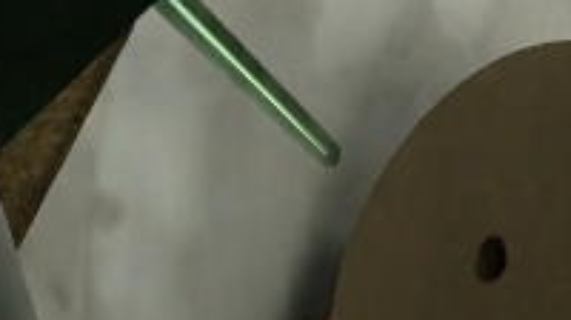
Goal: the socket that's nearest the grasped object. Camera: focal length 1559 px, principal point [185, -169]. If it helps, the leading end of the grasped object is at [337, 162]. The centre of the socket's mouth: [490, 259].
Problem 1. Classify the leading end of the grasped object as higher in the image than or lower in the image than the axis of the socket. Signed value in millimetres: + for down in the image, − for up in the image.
-0.9
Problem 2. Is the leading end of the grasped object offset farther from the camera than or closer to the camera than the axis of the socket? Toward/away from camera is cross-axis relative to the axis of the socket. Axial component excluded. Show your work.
Leading end at [337, 162], socket at [490, 259]
Gap along the axis ≈ 15.2 mm
Pushed straight in, it lands at [453, 227]
Its miss has a component of 47.9 px farther from the camera
Scale that way ≈ 6.61 px/mm
Offset = 47.9 / 6.61 = 7.2 mm
=> farther
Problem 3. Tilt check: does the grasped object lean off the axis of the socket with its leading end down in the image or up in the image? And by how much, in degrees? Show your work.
Leading end at [337, 162]
10 mm back along its center line: [263, 93]
If it were straight, that would be at [256, 116]
The difference has a component of 23.8 px up in the image
At about 10.87 px/mm, that's 23.8 / 10.87 = 2.2 mm
Its rear end leans asin(2.2 / 10) = 13° that way, so its leading end points down in the image
=> 13° down
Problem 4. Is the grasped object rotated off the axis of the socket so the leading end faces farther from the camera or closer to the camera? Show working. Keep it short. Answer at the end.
If it were straight, the grasped object would be seen about 58° from end-on
It's seen about 67° from end-on
Its rear end leans 67 - 58 = 9° farther from the camera, so its leading end points closer to the camera
=> closer
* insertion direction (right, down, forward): [0.78, 0.50, 0.36]
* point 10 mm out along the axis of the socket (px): [412, 215]
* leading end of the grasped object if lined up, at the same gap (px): [370, 192]
